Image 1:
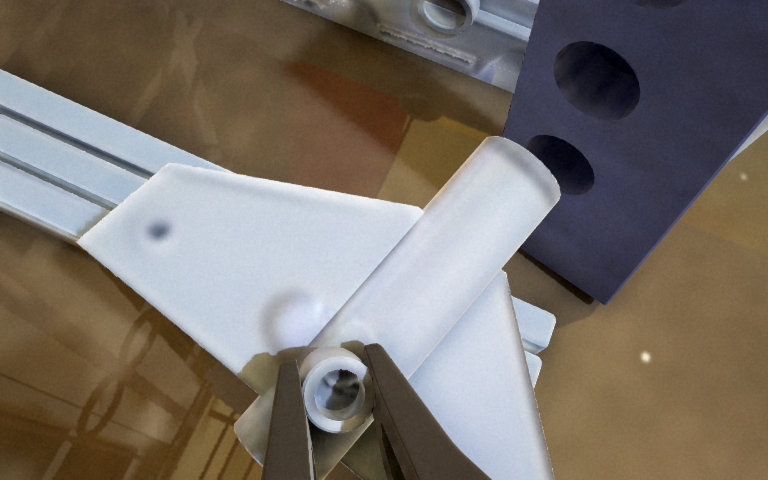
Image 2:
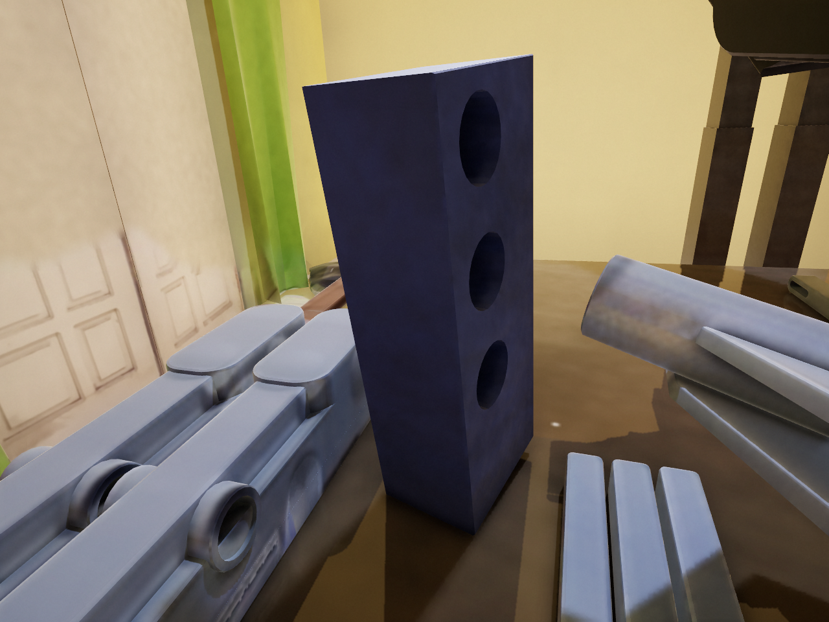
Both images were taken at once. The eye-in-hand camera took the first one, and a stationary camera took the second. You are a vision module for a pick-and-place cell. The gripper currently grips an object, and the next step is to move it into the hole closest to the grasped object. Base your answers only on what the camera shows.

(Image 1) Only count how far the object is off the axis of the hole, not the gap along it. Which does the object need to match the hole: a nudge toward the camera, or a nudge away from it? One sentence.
It needs a nudge toward the camera.

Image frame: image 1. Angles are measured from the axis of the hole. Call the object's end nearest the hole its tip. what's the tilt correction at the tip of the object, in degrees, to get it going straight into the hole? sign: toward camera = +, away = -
-13°

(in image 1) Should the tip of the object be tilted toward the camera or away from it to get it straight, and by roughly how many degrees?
Away from the camera, 13°

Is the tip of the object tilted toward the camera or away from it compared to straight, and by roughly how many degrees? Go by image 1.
Toward the camera, 13°
